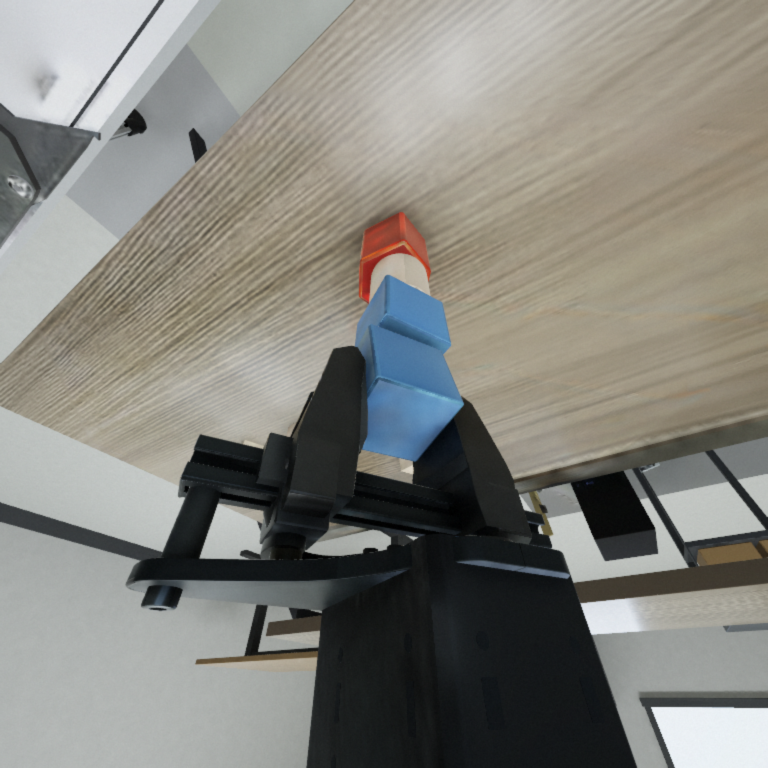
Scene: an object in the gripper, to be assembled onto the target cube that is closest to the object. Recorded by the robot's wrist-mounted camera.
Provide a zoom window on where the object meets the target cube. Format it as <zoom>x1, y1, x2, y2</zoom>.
<zoom>290, 260, 530, 500</zoom>
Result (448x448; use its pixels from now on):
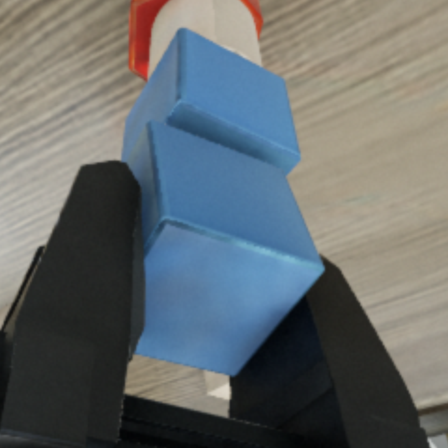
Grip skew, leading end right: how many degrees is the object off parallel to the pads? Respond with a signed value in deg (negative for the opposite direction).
-2
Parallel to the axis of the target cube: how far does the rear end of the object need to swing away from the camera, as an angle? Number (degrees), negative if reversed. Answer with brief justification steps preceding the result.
If it were straight, the object would be seen about 43° from end-on
It's seen about 38° from end-on
Its rear end leans 43 - 38 = 5° toward the camera, so its leading end points away from the camera
So: 5
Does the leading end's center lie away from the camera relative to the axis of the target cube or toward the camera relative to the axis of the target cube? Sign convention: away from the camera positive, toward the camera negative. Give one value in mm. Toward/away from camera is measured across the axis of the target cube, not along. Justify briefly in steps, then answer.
Leading end at [184, 202], target cube at [206, 181]
Gap along the axis ≈ 5.8 mm
Pushed straight on, it lands at [184, 183]
Its miss has a component of 1.5 px away from the camera
Scale that way ≈ 3.65 px/mm
Offset = 1.5 / 3.65 = 0.4 mm
So: 0.4
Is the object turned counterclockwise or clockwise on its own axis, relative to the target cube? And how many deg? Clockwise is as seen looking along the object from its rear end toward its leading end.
Counterclockwise, 1 degree
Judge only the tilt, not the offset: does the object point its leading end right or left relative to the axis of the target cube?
Left
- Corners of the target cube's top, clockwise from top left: [179, 99], [305, 158], [227, 246], [113, 202]
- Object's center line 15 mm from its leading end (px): [193, 252]
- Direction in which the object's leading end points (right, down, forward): [-0.11, -0.64, 0.76]
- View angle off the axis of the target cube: 41 degrees
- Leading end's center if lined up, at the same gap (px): [206, 200]
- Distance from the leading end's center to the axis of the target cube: 4.5 mm
